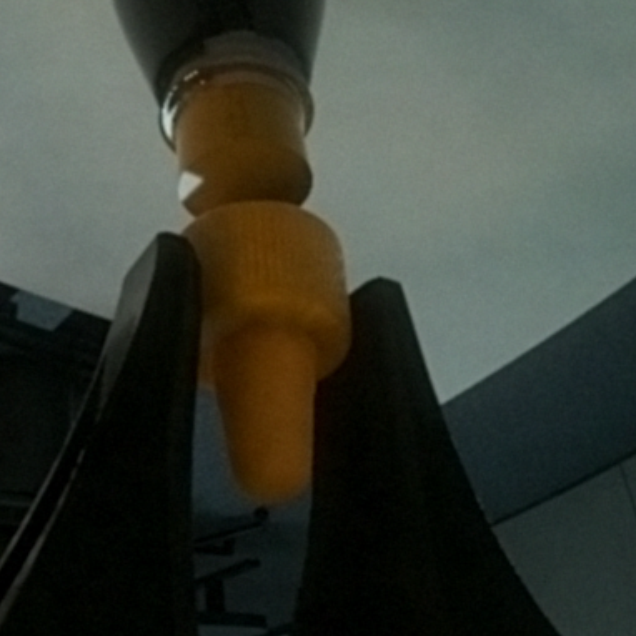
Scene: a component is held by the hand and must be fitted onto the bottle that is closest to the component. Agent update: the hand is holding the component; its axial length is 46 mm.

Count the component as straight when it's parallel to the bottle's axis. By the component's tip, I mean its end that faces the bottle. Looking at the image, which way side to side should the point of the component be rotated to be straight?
Left
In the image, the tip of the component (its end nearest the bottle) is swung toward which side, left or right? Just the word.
right
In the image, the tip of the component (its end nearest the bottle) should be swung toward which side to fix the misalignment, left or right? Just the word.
left
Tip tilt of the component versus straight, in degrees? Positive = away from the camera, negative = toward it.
+4°
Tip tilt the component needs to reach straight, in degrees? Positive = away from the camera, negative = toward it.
-4°
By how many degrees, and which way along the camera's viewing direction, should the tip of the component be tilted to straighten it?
4° toward the camera
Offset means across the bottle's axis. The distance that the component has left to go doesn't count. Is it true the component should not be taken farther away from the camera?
Yes
